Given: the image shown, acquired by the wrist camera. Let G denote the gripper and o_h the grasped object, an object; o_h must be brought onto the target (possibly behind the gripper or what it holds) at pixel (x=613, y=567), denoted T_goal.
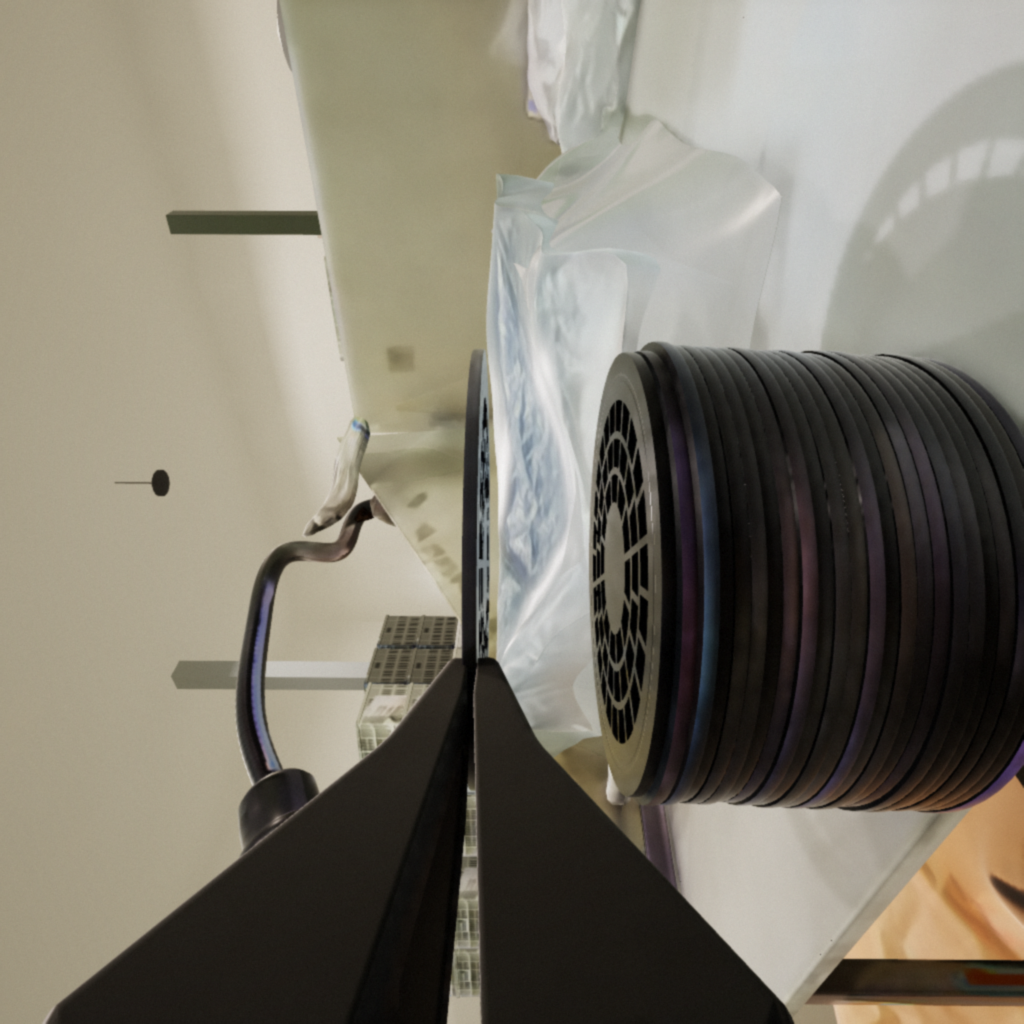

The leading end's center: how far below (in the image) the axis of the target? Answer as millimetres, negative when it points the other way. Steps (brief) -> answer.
Leading end at (485, 563), target at (613, 567)
Gap along the axis ≈ 30.6 mm
Pushed straight on, it lands at (612, 564)
Its miss has a component of 3.6 px toward the top of the picture
Scale that way ≈ 4.19 px/mm
Offset = 3.6 / 4.19 = 0.9 mm
=> -0.9

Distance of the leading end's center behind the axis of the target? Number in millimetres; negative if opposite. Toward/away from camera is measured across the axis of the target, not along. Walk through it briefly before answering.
Leading end at (485, 563), target at (613, 567)
Gap along the axis ≈ 30.6 mm
Pushed straight on, it lands at (612, 564)
Its miss has a component of 0.4 px away from the viewer
Scale that way ≈ 0.64 px/mm
Offset = 0.4 / 0.64 = 0.6 mm
=> 0.6

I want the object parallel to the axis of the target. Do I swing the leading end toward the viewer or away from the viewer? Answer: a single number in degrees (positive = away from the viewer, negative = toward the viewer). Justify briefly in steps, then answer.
If it were straight, the object would be seen about 93° from end-on
It's seen about 92° from end-on
Its tail end leans 93 - 92 = 1° toward the viewer, so its leading end points away from the viewer
=> -1
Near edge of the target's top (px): (661, 569)
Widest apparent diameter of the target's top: 445 px
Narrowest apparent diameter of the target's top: 72 px
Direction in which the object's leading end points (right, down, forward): [1.00, 0.00, 0.01]
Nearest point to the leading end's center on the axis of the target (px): (485, 567)
